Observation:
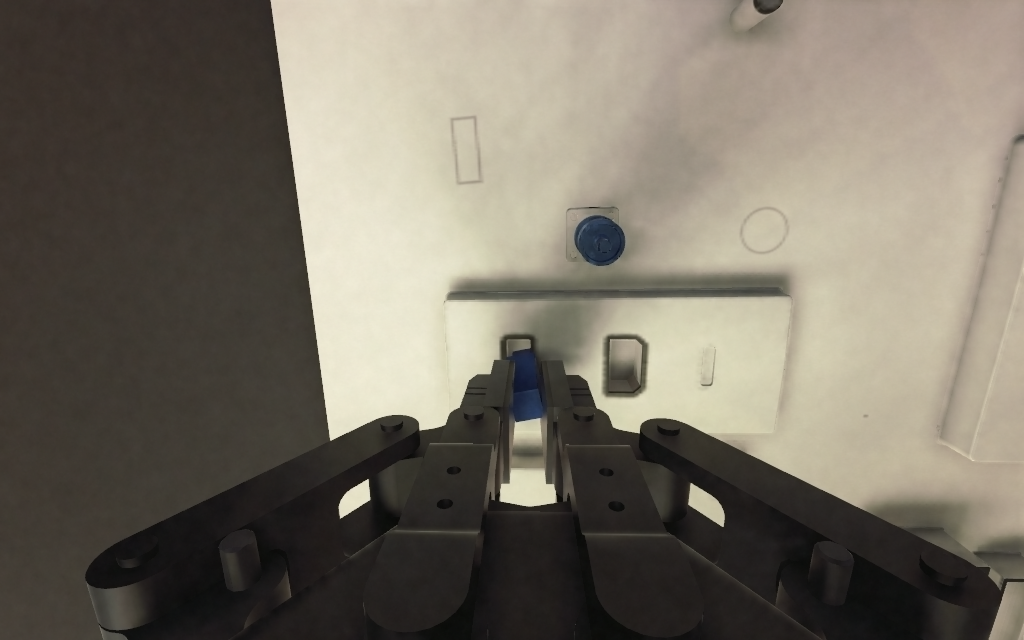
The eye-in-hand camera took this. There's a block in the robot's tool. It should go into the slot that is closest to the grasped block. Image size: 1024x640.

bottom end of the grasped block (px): [527, 373]
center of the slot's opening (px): [519, 366]
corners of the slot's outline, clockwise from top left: [506, 340], [531, 340], [531, 392], [507, 392]
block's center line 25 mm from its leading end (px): [526, 403]
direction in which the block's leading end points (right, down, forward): [0.03, -0.26, 0.96]
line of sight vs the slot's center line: 21°
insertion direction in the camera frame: [0.04, -0.27, 0.96]
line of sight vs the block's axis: 22°
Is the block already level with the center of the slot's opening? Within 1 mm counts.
yes
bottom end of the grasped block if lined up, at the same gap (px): [518, 367]
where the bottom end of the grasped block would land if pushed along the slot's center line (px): [527, 372]
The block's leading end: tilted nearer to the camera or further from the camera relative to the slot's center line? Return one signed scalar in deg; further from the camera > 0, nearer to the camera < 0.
1
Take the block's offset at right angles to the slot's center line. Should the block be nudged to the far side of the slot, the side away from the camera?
No
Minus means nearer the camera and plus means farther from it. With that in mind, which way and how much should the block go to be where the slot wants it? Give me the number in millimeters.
-1.9 mm
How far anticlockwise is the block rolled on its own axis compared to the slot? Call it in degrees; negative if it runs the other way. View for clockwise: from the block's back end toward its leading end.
13
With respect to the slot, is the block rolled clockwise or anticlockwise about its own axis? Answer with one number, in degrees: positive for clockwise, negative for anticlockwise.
-13
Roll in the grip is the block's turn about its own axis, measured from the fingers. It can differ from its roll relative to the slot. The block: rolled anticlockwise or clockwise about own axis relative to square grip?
anticlockwise
